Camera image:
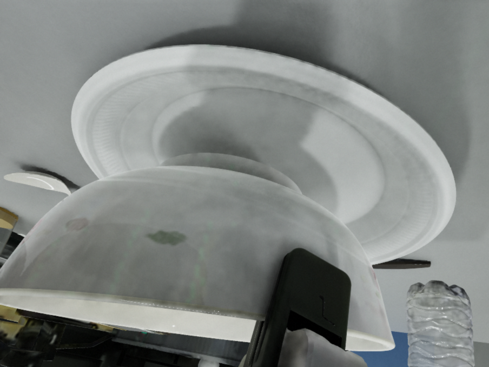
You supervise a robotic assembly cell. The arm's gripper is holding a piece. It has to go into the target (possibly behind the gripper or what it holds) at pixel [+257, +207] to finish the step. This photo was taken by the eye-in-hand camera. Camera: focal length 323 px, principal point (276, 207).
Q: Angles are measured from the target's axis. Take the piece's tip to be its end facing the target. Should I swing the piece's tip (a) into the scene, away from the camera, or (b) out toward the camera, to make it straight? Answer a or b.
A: a
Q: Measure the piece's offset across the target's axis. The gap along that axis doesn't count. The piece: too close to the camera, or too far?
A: Too close
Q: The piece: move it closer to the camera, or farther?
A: Farther
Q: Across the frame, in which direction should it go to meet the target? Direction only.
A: right
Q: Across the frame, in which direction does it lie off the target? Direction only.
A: left
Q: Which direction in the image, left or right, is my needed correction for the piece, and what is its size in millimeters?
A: Right, 19 mm
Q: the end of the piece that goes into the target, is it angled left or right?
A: left
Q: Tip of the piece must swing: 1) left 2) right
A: 2
